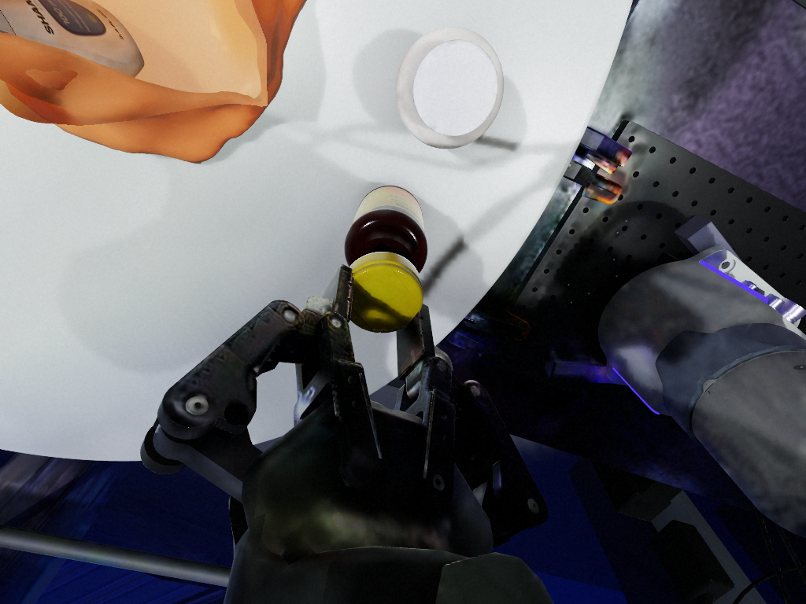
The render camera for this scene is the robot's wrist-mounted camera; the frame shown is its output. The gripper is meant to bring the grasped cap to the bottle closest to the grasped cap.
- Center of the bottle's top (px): (383, 267)
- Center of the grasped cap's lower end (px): (382, 286)
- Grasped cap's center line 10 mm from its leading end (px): (382, 296)
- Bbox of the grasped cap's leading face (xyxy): [343, 251, 420, 317]
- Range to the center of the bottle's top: 21.4 cm
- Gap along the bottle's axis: 13 mm
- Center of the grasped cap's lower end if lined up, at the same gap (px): (382, 276)
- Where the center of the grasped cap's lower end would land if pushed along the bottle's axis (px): (383, 276)
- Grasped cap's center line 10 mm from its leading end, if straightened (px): (381, 294)

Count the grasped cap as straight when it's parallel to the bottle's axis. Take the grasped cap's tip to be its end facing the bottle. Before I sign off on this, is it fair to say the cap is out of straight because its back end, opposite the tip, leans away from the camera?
Yes

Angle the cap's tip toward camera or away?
away

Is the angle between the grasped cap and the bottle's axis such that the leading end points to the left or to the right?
Left

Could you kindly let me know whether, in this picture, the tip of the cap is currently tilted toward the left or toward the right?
The tip is tilted toward the left.

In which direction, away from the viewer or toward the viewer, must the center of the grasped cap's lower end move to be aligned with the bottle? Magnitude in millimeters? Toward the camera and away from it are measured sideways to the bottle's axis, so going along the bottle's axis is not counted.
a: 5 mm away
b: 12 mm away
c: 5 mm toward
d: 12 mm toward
c

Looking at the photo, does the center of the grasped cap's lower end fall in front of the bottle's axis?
No
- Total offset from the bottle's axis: 5 mm
